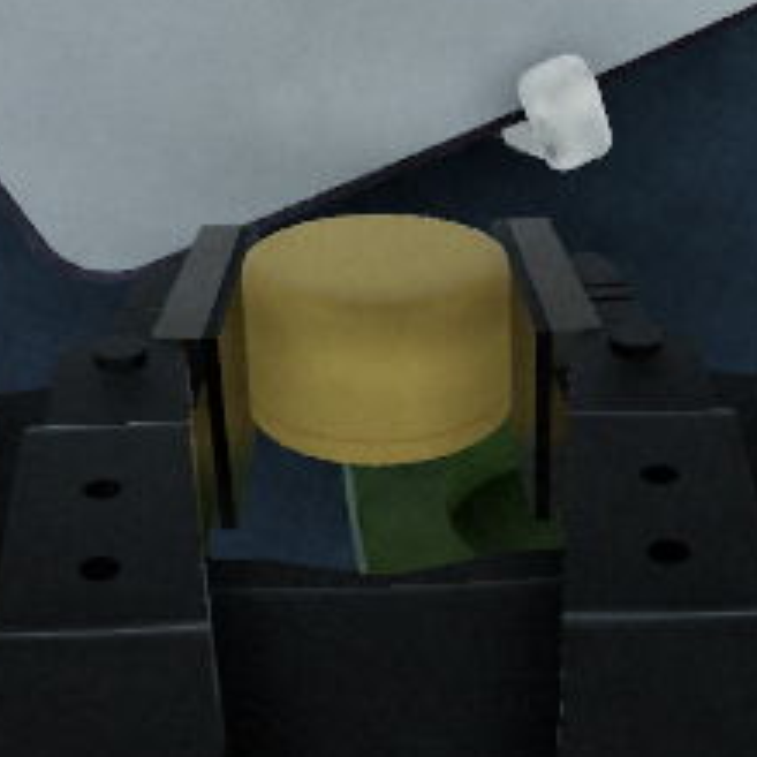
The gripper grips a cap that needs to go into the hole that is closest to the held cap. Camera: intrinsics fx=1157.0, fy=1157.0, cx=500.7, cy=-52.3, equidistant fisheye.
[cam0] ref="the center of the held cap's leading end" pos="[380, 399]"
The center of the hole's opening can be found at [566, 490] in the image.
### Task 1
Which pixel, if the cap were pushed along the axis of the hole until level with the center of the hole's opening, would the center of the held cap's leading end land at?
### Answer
[389, 538]
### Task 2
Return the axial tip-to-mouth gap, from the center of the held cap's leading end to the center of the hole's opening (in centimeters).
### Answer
2.50
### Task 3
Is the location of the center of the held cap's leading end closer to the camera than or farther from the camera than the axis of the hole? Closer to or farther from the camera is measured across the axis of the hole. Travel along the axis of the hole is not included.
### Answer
Closer
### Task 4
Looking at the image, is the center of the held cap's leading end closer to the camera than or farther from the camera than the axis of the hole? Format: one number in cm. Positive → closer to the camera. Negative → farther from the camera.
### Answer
+0.93
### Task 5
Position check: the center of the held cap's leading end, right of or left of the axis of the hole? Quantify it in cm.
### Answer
2.35 cm left
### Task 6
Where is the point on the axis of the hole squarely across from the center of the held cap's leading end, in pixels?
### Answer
[576, 353]
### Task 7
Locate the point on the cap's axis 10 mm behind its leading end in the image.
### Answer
[377, 323]
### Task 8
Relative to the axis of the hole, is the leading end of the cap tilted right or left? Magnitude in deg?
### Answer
1 degree right
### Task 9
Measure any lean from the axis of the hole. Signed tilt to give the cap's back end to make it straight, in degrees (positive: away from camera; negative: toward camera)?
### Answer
-14°
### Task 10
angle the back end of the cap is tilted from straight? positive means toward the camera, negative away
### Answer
-14°
